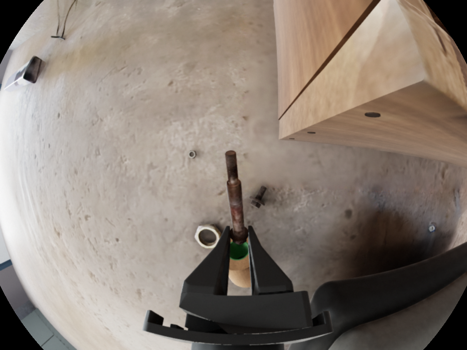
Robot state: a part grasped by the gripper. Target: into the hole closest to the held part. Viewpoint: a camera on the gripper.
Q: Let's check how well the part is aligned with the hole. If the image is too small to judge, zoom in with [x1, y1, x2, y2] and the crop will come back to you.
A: [190, 180, 290, 280]
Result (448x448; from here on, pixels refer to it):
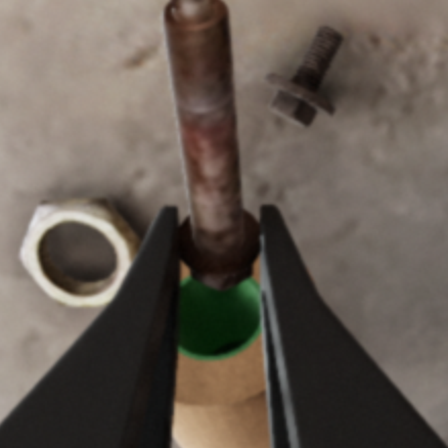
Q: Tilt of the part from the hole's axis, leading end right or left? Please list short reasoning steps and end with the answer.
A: Leading end at [222, 264]
50 mm back along its center line: [204, 98]
If it were straight, that would be at [165, 103]
The difference has a component of 38.2 px right
At about 6.06 px/mm, that's 38.2 / 6.06 = 6.3 mm
Its back end leans asin(6.3 / 50) = 7° that way, so its leading end points left
=> left
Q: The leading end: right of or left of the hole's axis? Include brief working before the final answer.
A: Leading end at [222, 264], hole at [213, 312]
Gap along the axis ≈ 20.6 mm
Pushed straight in, it lands at [238, 310]
Its miss has a component of 24.4 px right
Scale that way ≈ 4.35 px/mm
Offset = 24.4 / 4.35 = 5.6 mm
=> right
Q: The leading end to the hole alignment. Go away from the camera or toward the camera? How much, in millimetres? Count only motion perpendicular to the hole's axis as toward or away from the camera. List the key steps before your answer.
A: Leading end at [222, 264], hole at [213, 312]
Gap along the axis ≈ 20.6 mm
Pushed straight in, it lands at [238, 310]
Its miss has a component of 6.3 px toward the camera
Scale that way ≈ 3.65 px/mm
Offset = 6.3 / 3.65 = 1.7 mm
=> away, 1.7 mm
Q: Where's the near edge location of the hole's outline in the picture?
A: [229, 352]
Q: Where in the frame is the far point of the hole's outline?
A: [199, 275]
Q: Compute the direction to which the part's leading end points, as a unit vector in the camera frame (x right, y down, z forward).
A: [0.08, 0.80, 0.59]
